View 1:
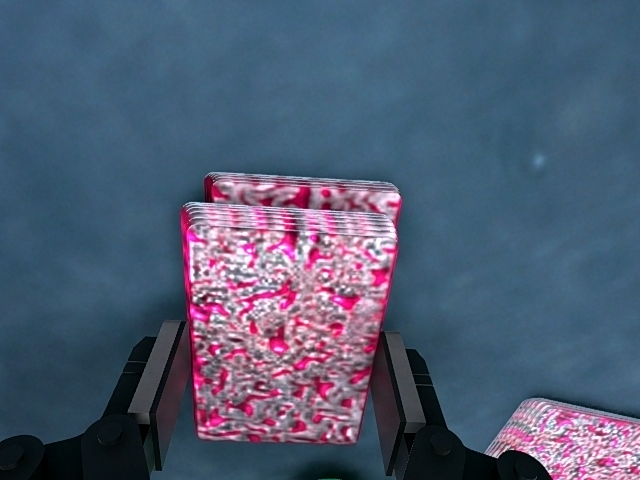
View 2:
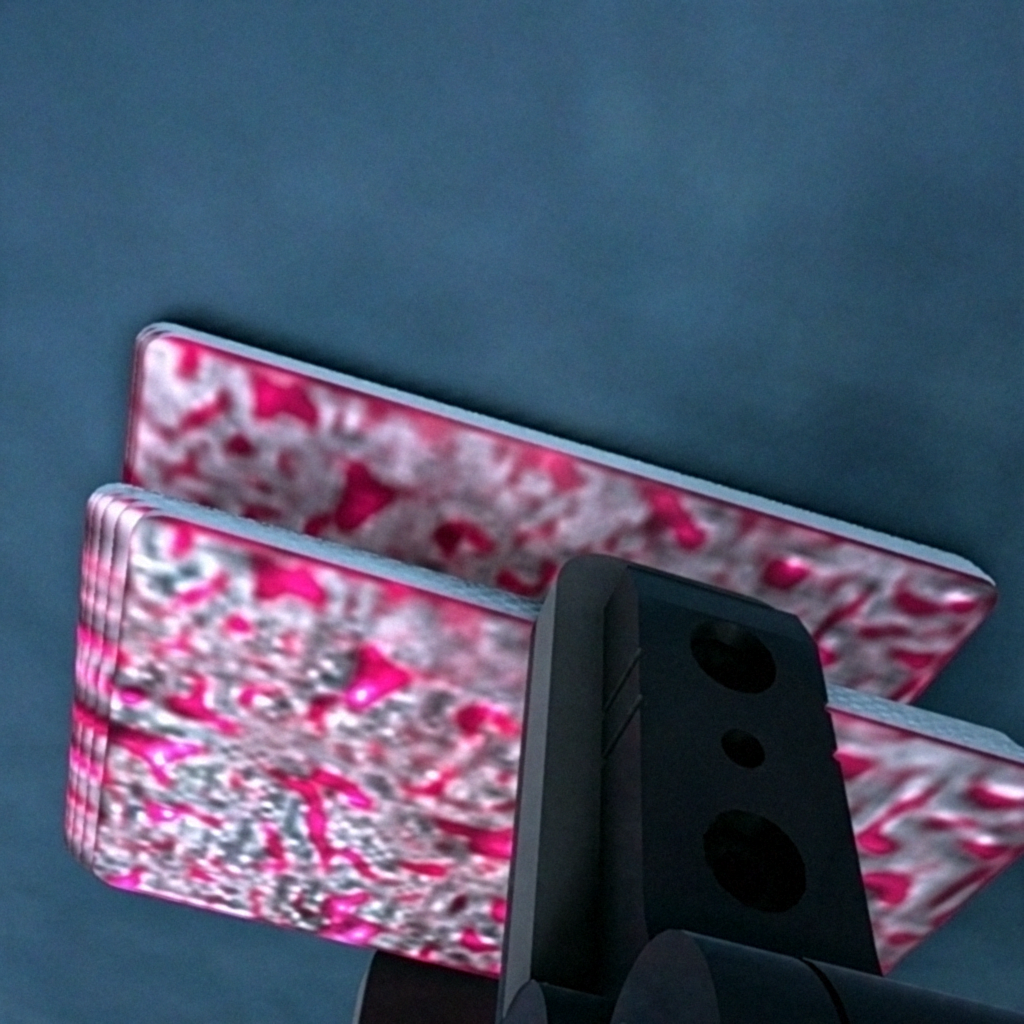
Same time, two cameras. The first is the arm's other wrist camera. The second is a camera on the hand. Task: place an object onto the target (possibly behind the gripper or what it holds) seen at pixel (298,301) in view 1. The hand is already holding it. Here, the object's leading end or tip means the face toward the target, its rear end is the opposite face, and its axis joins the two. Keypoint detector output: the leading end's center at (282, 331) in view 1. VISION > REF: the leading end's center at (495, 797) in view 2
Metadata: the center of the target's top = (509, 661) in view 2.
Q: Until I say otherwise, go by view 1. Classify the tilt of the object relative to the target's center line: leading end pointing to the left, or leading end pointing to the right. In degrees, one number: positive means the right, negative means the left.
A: 0

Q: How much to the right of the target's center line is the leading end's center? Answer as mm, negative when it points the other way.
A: -5.3

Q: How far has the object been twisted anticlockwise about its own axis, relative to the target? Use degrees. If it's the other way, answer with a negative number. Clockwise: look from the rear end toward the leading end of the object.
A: 0

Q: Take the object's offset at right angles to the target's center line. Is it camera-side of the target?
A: No.

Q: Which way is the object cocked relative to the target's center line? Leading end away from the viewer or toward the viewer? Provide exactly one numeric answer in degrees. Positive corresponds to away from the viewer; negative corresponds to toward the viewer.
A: 0
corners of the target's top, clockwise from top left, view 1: (209, 177), (404, 190), (364, 393), (215, 389)
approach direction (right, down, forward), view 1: [-0.05, -0.49, 0.87]
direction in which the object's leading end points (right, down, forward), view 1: [-0.04, -0.48, 0.87]
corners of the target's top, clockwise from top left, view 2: (137, 323), (1015, 587), (758, 887), (99, 720)
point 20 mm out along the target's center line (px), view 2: (493, 811)
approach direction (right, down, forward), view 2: [0.08, -0.63, 0.77]
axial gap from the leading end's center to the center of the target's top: 14.4 mm
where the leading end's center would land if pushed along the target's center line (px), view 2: (506, 693)
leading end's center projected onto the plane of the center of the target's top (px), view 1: (283, 304)
